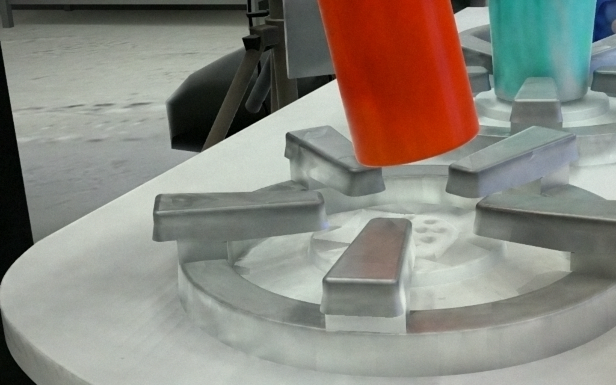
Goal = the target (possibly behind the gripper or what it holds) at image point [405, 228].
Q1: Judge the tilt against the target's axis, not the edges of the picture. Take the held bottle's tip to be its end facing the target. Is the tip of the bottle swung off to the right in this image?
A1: Yes.
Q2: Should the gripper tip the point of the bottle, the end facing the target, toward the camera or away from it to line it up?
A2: Away from it
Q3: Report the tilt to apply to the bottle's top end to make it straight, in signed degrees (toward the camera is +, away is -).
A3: +3°
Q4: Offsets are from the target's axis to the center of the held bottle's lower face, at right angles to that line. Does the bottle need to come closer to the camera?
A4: Yes.
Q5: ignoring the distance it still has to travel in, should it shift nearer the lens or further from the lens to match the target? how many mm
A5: nearer the lens, 2.0 mm
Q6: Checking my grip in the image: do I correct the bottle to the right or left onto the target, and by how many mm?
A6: Left, 4.4 mm
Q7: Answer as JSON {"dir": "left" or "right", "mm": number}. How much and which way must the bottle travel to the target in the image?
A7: {"dir": "left", "mm": 4.4}
